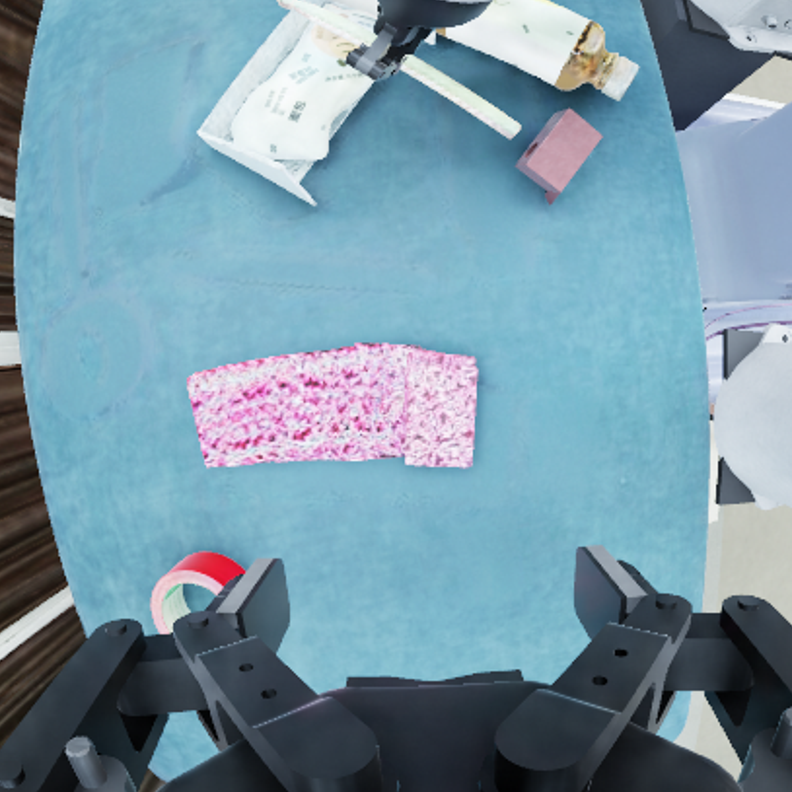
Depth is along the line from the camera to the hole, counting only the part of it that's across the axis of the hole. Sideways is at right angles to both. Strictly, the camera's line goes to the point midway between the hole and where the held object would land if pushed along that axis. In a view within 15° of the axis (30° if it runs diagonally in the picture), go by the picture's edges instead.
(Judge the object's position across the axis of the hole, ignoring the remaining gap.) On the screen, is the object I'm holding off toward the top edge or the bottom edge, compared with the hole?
top
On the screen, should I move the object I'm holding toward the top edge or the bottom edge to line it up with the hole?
bottom
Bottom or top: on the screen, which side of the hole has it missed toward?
top
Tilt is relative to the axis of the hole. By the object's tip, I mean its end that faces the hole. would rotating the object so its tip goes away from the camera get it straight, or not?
yes
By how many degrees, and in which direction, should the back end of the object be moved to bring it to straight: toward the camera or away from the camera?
6°, toward the camera
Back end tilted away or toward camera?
away
